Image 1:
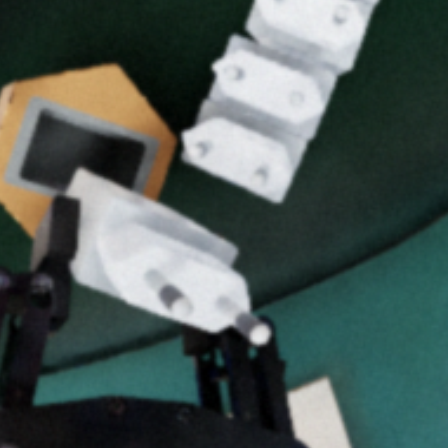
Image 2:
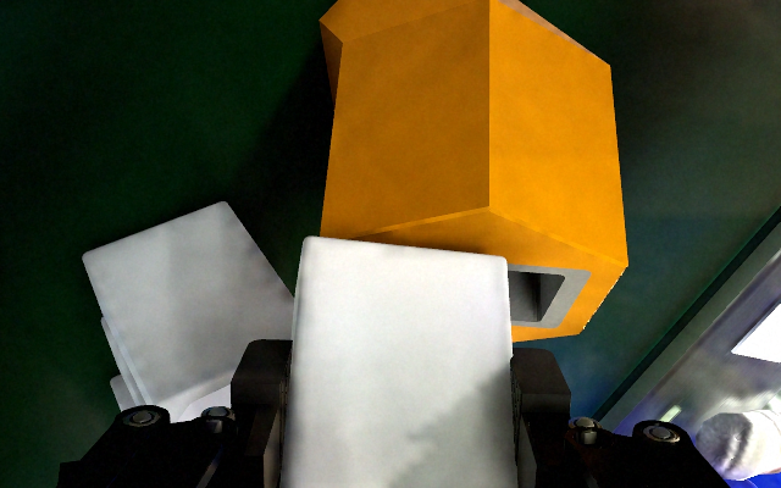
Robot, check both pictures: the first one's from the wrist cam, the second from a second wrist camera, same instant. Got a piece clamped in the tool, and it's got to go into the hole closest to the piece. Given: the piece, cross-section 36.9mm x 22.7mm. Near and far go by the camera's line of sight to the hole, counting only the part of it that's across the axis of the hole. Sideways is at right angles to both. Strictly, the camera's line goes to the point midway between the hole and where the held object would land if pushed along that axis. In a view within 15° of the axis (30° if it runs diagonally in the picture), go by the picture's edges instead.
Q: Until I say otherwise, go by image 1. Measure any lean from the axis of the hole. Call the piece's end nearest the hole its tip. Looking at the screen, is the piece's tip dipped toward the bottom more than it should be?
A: No

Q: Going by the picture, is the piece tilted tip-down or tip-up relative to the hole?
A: tip-up

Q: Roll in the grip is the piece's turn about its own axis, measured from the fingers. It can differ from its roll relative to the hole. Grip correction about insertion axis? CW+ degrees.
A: -9.3°

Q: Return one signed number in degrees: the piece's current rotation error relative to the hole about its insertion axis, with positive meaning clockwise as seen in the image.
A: 6.5

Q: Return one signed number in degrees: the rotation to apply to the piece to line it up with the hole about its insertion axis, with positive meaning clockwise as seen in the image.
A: -6.5

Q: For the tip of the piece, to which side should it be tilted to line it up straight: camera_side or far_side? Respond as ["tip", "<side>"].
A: ["tip", "camera_side"]

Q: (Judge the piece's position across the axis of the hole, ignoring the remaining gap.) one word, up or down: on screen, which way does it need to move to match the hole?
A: up

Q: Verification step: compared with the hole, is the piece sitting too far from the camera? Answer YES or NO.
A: YES
